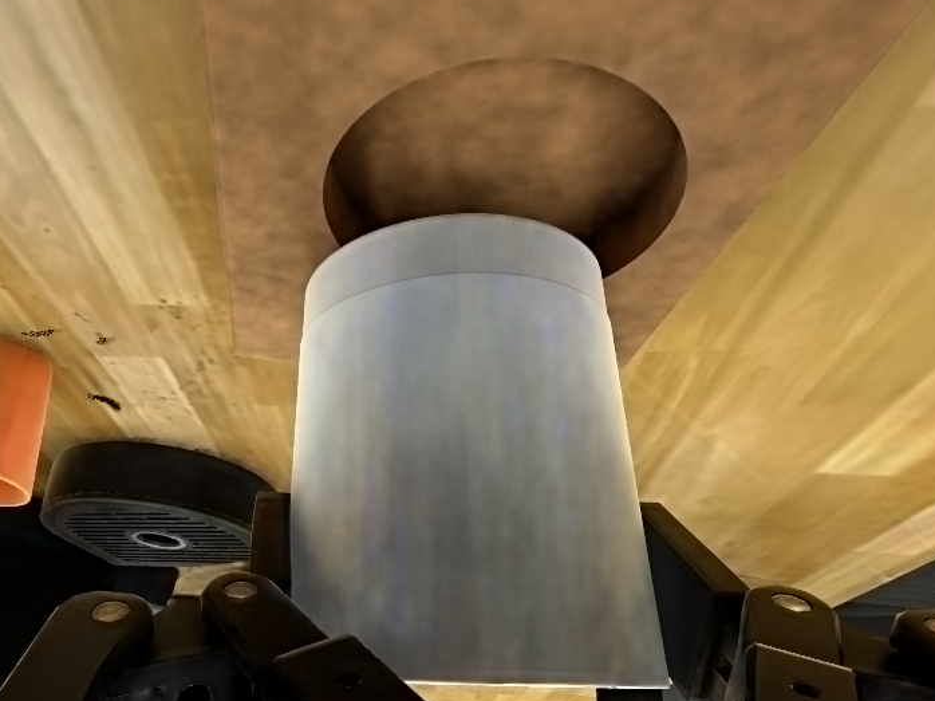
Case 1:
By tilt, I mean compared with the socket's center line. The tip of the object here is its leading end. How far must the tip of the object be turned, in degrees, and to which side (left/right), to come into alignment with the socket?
5 degrees, right
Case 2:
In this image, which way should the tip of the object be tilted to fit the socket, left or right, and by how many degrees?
Right, 5 degrees
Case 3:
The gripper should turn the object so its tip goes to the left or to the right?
So the tip goes to the right.
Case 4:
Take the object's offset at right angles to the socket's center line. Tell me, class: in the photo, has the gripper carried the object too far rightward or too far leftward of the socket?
It has carried it too far leftward.
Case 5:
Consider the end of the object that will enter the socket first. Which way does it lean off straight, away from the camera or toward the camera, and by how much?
Toward the camera, 7°
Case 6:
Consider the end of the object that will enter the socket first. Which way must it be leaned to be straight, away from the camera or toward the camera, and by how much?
Away from the camera, 7°
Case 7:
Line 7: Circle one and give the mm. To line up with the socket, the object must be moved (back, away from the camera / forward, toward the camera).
Forward, toward the camera, 22 mm
